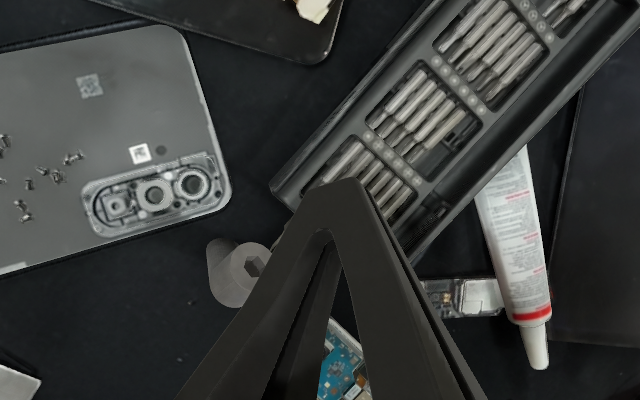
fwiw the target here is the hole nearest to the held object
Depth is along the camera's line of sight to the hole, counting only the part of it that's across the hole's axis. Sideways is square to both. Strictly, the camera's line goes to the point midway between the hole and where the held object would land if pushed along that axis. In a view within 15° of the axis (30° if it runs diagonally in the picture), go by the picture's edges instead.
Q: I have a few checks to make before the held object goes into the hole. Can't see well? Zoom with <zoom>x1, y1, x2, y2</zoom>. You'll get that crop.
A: <zoom>210, 220, 310, 320</zoom>
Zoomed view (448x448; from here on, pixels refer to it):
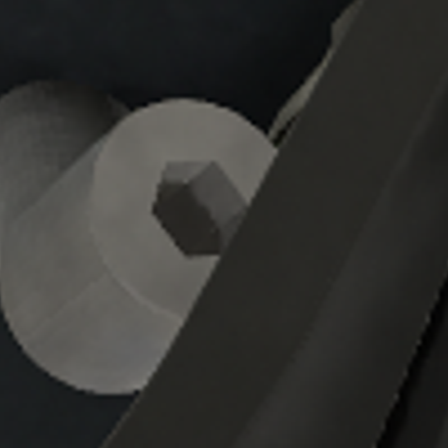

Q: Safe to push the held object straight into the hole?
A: Not yet. Swing the held object's tail end 7° down in the image and 16° towards the camera, pivoting on its leading end. Move the held object 4.0 mm away from the camera. Then slide it straight in.

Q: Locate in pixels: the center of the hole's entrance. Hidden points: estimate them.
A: [200, 208]

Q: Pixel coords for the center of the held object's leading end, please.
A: [276, 141]

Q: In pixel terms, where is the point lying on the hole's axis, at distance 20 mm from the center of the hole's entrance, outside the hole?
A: [335, 101]

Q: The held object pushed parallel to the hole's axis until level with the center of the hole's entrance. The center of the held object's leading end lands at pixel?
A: [158, 235]

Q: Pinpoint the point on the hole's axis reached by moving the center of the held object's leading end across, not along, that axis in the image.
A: [320, 113]
